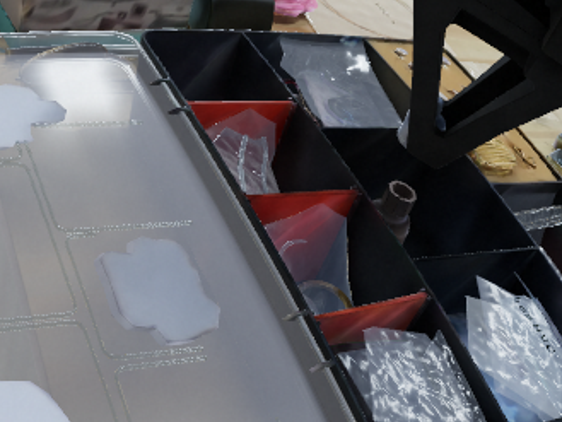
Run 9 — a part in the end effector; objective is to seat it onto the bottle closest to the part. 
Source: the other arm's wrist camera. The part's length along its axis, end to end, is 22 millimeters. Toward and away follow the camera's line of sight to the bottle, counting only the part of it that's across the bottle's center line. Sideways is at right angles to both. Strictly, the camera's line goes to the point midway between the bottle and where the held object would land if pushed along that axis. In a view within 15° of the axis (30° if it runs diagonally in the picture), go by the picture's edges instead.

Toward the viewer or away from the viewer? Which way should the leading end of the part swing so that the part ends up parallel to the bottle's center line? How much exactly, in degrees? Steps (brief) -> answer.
If it were straight, the part would be seen about 62° from end-on
It's seen about 58° from end-on
Its back end leans 62 - 58 = 4° toward the viewer, so its leading end points away from the viewer
=> 4° toward
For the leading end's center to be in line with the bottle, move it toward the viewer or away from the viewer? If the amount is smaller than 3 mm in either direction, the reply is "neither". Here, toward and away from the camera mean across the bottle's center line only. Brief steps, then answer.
Leading end at [416, 142], bottle at [402, 191]
Gap along the axis ≈ 22.0 mm
Pushed straight on, it lands at [395, 184]
Its miss has a component of 1.8 px away from the viewer
Scale that way ≈ 1.29 px/mm
Offset = 1.8 / 1.29 = 1.4 mm
=> neither
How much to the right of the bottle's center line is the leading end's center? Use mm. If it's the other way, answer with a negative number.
-4.0
